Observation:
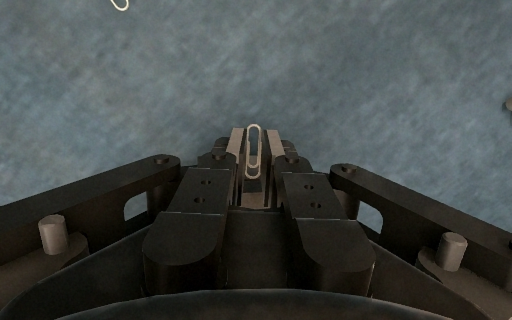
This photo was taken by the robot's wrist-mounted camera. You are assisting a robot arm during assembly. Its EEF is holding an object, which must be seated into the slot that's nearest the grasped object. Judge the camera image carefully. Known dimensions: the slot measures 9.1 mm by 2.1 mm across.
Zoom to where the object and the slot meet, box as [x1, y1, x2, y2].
[200, 110, 300, 210]
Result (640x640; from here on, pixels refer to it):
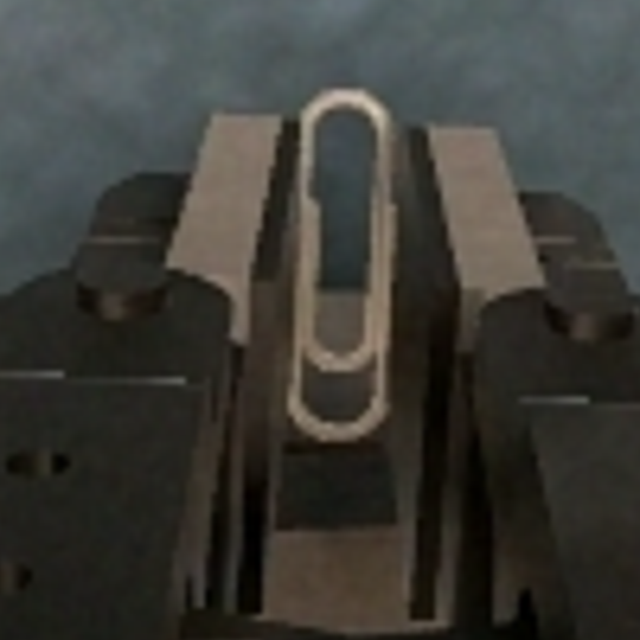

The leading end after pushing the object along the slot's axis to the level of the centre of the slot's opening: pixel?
[332, 469]

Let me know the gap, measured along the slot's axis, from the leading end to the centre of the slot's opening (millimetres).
2.7

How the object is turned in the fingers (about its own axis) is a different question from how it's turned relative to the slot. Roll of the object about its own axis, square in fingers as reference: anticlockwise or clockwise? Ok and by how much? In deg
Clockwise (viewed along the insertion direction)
Hard to tell from this view: somewhere between 14 deg clockwise and 16 deg anticlockwise. A closer look or another angle would help.

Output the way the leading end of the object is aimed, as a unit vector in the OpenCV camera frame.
[-0.06, 0.93, 0.37]

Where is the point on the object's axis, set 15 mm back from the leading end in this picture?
[344, 262]

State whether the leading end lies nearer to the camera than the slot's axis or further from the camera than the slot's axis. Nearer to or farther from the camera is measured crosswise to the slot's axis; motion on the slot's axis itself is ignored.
Nearer

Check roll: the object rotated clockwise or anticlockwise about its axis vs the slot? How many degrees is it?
Can't tell exactly from this view: probably between 22 deg clockwise and 7 deg anticlockwise. I'd look again from closer, or from another side.

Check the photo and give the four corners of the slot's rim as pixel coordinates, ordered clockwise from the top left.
[276, 443], [385, 440], [390, 451], [279, 454]

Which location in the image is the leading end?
[334, 439]

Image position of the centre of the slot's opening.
[333, 447]
